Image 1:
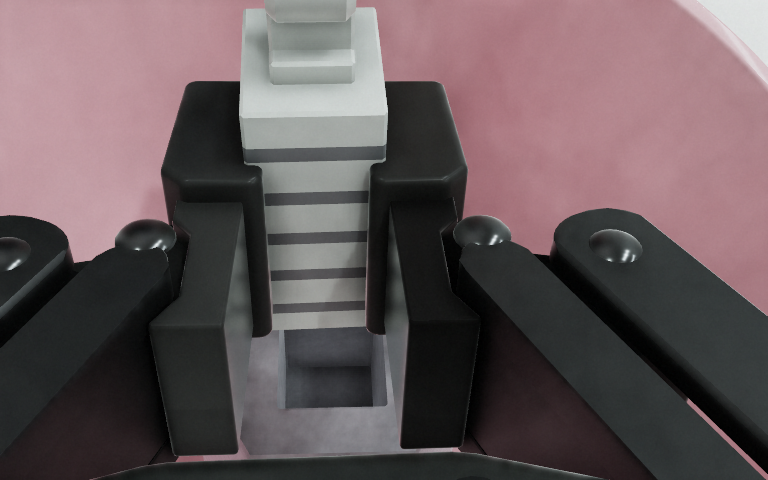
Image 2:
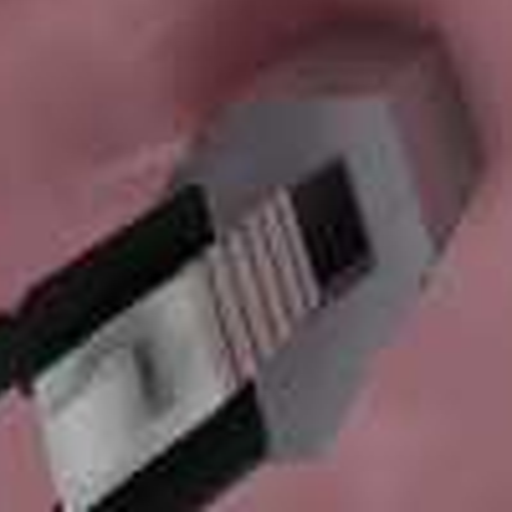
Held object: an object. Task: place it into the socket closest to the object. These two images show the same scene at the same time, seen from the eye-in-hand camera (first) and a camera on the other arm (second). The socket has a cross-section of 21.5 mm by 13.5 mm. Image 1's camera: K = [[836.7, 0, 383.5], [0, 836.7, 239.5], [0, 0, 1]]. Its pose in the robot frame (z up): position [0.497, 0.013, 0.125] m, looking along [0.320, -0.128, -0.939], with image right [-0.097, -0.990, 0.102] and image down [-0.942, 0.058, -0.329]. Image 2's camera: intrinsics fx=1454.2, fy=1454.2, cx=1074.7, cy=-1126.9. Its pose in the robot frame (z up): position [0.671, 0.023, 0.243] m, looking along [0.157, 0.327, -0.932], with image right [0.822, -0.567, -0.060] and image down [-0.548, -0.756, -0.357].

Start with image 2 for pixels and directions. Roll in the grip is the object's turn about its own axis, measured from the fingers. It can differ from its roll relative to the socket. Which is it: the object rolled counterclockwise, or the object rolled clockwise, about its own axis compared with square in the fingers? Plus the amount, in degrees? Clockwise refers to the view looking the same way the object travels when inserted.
Counterclockwise, 1°
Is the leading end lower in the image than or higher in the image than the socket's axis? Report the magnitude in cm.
Higher, 0.03 cm
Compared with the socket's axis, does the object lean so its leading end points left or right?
Right
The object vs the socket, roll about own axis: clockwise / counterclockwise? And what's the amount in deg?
Counterclockwise, 1°
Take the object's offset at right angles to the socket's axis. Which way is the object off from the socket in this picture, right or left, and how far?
Left, 2.9 mm
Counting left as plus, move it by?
-2.9 mm
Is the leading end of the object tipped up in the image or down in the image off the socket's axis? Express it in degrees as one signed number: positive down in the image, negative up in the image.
-1
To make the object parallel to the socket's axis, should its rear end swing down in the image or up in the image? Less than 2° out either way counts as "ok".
ok
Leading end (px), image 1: (317, 253)
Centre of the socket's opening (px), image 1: (331, 335)
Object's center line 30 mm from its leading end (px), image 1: (311, 37)
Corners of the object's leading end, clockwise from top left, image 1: (263, 188), (364, 185), (377, 327), (262, 332)
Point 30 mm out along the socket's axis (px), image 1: (333, 167)
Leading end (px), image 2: (211, 310)
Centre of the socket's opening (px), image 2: (268, 274)
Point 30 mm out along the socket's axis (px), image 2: (218, 338)
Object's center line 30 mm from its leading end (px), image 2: (120, 399)
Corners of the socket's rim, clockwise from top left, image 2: (156, 280), (342, 151), (377, 269), (188, 408)
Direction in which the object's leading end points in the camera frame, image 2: [-0.20, 0.53, 0.83]
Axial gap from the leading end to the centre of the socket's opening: 1.90 cm
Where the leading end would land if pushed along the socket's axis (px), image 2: (244, 272)
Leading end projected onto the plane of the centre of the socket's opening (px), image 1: (317, 350)
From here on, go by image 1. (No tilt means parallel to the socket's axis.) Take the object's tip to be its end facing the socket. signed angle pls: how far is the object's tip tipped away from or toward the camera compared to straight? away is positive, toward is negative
+4°
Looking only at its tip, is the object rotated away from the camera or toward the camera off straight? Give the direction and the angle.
Away from the camera, 4°
